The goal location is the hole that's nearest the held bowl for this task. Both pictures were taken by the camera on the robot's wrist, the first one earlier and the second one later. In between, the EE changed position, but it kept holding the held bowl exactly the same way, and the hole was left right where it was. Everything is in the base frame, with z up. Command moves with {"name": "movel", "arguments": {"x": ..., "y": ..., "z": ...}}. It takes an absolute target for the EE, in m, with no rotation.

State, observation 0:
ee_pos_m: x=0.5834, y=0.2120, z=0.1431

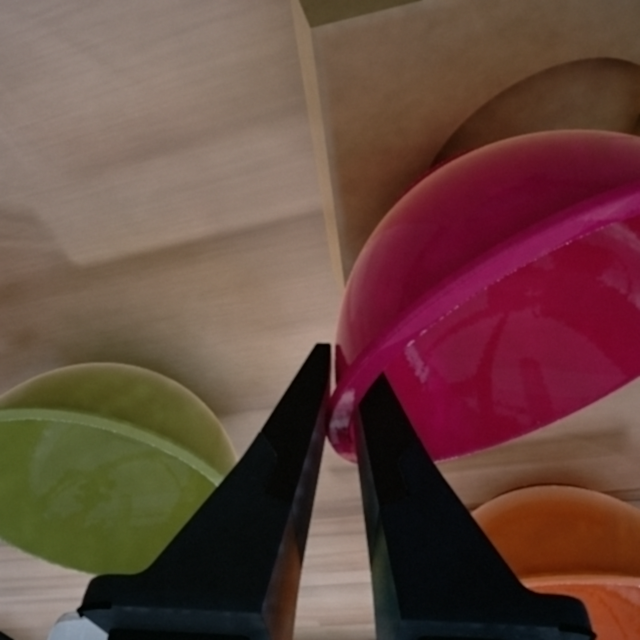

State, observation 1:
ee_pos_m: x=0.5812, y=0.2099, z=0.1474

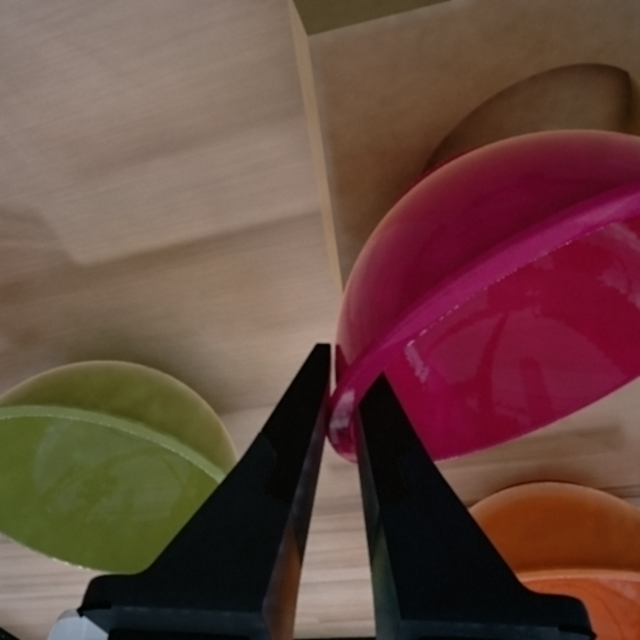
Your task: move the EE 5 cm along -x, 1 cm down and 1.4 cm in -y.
{"name": "movel", "arguments": {"x": 0.5312, "y": 0.1959, "z": 0.1374}}
